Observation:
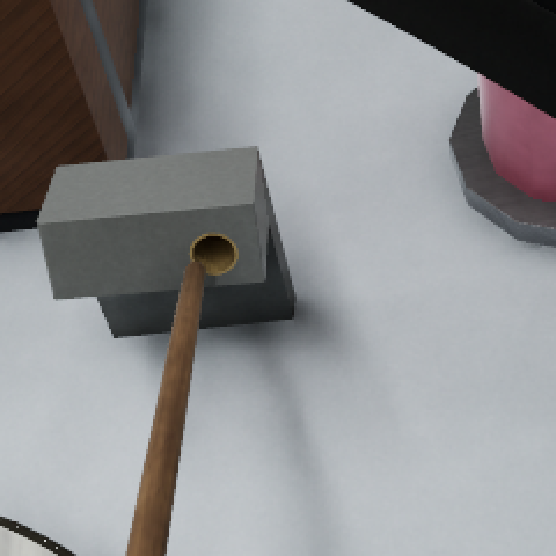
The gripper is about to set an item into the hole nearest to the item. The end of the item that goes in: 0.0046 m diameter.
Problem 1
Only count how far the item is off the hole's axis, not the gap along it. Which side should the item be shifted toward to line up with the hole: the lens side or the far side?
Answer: the lens side
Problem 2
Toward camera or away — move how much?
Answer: 3.4 mm toward the camera.
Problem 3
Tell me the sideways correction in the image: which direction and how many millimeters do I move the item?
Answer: Right, 3.3 mm
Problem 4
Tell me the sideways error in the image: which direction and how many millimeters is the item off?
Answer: Left, 3.3 mm
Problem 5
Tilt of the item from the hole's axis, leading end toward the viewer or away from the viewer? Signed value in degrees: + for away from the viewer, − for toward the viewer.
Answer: 3
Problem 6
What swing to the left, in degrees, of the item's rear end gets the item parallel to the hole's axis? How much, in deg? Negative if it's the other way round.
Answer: -1
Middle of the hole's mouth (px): (213, 254)
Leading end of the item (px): (195, 269)
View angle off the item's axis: 28°
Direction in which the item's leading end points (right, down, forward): [0.11, -0.40, 0.91]
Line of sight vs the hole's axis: 30°
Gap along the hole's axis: 1.2 mm
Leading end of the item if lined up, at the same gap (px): (213, 257)
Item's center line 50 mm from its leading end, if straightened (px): (174, 416)
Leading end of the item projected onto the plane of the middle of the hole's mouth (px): (195, 266)
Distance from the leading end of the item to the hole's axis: 4.7 mm
